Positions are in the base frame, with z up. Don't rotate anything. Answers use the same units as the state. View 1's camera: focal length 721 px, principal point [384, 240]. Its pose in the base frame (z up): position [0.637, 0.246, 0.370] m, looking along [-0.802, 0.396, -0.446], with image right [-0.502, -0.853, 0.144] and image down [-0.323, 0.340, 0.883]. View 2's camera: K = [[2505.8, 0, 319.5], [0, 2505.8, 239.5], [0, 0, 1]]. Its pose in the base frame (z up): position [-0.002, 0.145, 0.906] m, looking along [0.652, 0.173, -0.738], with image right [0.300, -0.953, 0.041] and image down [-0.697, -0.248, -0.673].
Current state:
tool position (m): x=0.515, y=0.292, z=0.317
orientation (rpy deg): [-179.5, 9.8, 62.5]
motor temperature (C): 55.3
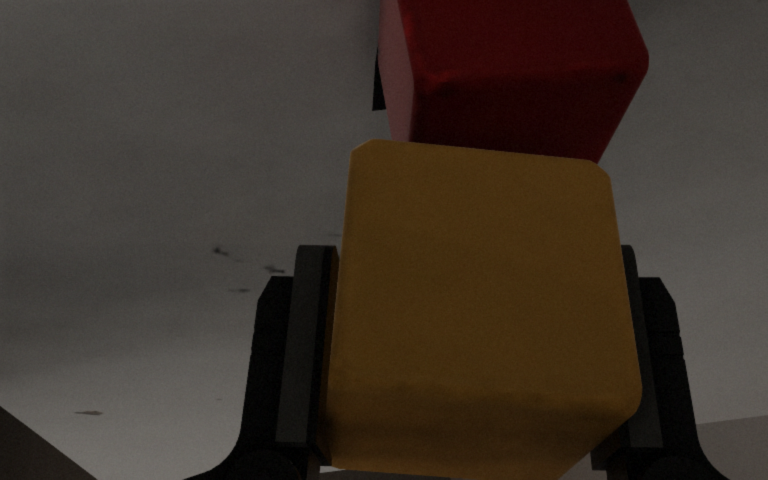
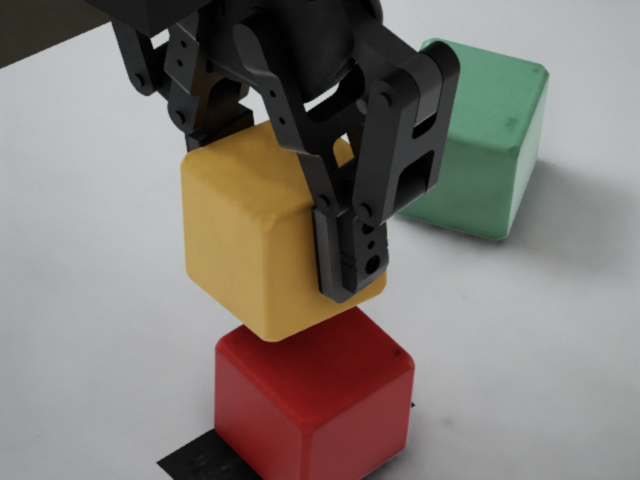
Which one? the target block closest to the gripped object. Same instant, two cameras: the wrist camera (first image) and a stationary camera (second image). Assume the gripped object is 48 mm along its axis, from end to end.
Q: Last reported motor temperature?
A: 55.3 C

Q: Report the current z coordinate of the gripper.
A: 0.317 m
